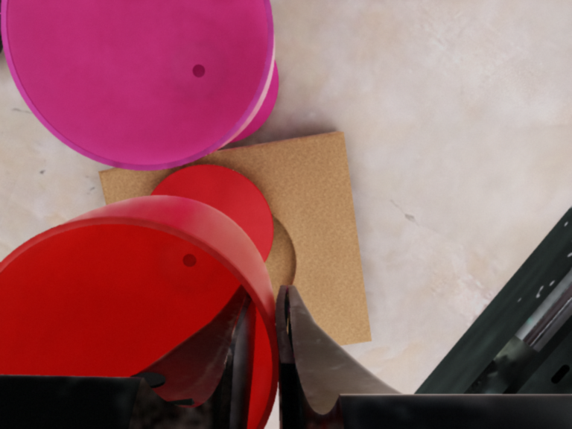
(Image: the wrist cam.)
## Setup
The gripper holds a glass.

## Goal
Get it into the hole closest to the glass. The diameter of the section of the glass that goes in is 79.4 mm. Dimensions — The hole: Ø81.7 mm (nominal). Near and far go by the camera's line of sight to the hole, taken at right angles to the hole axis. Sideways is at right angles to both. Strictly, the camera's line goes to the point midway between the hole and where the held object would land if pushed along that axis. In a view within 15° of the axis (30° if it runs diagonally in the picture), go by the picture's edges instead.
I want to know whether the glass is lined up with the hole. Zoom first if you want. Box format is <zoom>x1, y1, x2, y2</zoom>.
<zoom>50, 70, 400, 420</zoom>
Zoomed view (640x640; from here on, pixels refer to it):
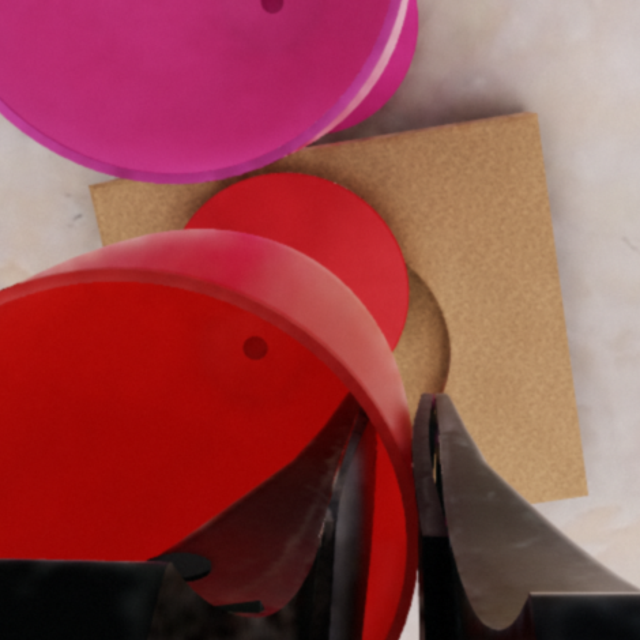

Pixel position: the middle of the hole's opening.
(331,354)

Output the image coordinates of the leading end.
(289,292)

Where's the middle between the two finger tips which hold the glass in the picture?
(398,382)

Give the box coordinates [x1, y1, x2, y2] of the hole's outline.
[212, 236, 450, 465]

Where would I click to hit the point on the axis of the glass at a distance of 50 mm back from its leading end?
(264,332)

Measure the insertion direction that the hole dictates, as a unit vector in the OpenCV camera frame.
[0.00, -0.19, 0.98]

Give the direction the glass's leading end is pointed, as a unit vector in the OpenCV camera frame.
[-0.02, -0.19, 0.98]

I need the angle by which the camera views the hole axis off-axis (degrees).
18.2°

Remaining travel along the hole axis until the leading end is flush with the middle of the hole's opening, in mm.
5.3 mm

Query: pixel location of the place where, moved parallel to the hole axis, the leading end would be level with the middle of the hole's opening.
(291,288)

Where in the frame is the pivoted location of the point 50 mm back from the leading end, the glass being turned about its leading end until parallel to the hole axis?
(259,332)

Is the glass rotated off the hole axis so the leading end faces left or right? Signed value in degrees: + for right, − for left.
-1.3

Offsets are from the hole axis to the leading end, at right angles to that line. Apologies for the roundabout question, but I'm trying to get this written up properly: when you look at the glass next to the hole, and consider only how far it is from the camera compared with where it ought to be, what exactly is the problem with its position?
It's too close to the camera

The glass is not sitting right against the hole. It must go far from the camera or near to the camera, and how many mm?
Far from the camera, by 13.9 mm.

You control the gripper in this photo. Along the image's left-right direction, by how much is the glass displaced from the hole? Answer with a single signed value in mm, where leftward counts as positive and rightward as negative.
+22.3 mm

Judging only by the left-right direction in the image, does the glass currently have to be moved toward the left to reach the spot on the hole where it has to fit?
No
